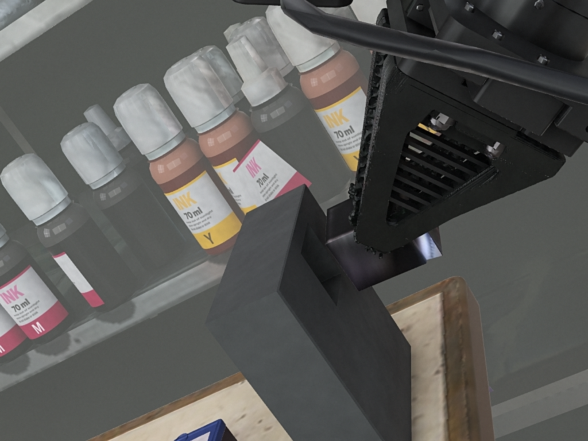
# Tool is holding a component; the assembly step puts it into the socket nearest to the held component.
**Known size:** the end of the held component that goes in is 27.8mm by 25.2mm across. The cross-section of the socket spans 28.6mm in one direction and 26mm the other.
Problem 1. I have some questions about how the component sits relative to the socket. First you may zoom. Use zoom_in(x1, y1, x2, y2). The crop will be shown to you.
zoom_in(230, 200, 390, 360)
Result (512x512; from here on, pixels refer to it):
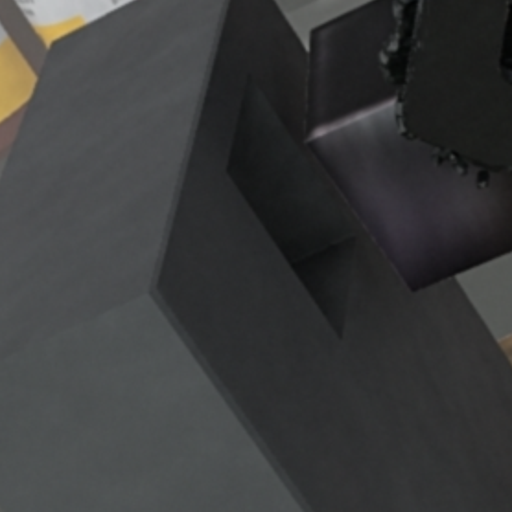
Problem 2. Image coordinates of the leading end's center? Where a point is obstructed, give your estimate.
(359, 160)
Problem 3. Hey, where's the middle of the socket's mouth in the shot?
(294, 204)
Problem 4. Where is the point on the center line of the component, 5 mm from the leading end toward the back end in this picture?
(393, 145)
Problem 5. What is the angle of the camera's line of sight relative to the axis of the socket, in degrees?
71
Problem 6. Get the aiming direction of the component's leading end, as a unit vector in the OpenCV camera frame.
[-0.85, 0.39, 0.34]
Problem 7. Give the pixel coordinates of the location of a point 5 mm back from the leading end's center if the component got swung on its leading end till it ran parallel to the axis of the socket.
(393, 145)
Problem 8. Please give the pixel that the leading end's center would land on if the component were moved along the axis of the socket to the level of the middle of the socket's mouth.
(286, 194)
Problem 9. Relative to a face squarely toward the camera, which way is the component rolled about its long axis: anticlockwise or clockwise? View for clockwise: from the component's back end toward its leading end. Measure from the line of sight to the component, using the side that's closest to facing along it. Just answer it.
Anticlockwise
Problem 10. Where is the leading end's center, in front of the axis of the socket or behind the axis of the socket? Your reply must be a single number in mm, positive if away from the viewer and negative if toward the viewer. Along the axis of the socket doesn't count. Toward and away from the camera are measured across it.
-1
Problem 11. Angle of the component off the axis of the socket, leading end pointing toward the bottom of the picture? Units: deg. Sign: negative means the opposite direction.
-1
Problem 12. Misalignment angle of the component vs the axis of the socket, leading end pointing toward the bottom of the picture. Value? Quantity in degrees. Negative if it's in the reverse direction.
-1
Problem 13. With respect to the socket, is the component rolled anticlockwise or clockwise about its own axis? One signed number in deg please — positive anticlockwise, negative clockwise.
8
